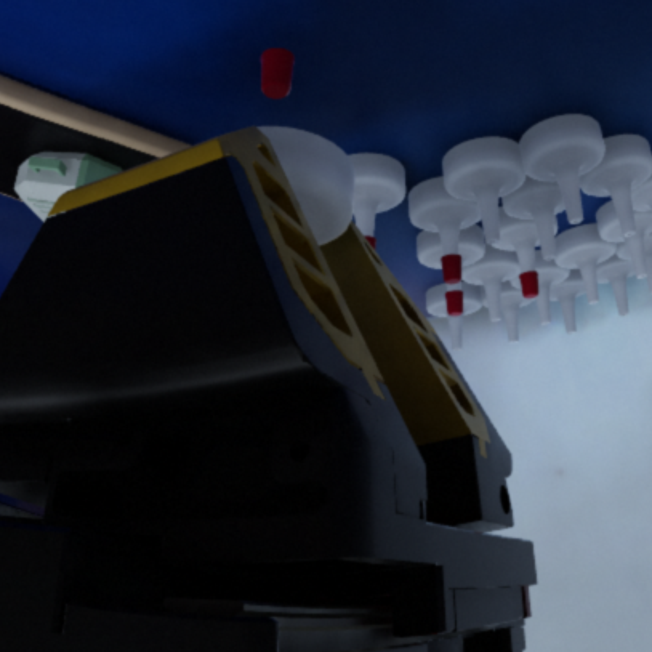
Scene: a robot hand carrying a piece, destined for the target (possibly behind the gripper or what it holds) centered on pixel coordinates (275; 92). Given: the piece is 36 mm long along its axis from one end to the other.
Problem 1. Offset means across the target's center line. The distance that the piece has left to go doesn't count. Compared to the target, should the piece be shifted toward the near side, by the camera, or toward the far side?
Toward the far side, 6 mm.
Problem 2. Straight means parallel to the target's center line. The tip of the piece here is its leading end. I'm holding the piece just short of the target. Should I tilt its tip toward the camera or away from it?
Toward the camera.
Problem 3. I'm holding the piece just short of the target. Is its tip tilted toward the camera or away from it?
Away from the camera.
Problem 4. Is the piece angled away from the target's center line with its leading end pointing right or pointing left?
Right
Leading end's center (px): (279, 171)
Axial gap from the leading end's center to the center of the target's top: 25 mm
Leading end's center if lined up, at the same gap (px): (269, 184)
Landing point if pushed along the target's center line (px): (284, 78)
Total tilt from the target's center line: 6.0°
